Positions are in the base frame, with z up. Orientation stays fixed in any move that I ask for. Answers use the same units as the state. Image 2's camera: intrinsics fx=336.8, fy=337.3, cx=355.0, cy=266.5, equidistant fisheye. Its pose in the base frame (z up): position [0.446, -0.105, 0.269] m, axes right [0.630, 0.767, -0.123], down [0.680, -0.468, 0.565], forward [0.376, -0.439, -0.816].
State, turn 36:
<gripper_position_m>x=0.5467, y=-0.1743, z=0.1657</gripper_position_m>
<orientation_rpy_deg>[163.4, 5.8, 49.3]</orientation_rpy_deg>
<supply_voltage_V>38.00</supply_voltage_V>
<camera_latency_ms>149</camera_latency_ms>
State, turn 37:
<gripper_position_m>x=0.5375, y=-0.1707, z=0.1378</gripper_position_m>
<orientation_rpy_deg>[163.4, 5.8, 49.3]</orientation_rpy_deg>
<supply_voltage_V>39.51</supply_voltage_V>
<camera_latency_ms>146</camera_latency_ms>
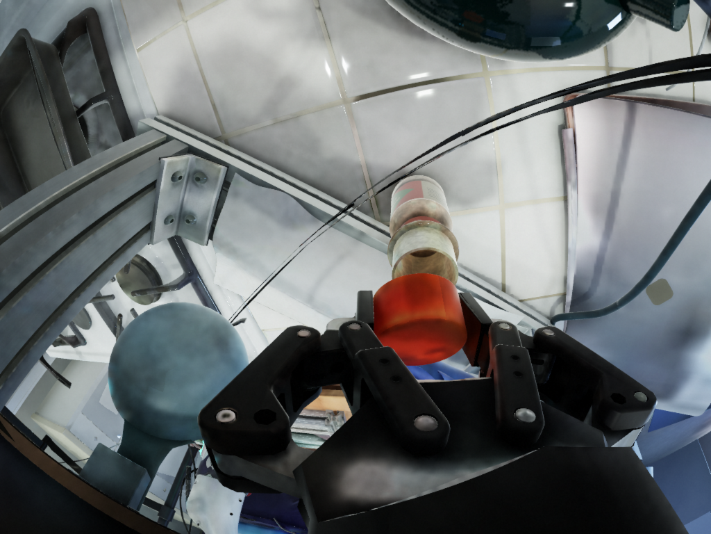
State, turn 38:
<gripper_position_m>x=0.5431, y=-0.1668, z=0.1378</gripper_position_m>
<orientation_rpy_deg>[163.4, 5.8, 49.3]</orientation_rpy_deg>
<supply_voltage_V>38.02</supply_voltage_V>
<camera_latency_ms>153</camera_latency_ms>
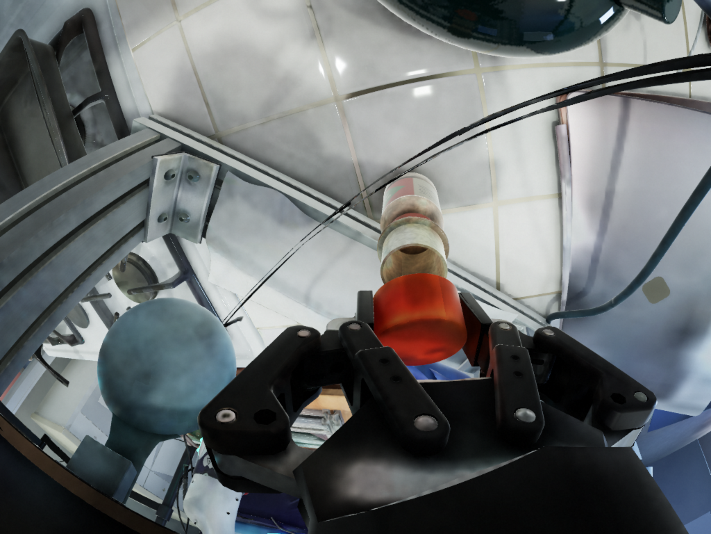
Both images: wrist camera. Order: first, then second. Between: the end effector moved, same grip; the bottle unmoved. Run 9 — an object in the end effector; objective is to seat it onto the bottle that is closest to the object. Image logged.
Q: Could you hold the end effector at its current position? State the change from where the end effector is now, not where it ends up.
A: x=0.0000, y=0.0000, z=0.0000
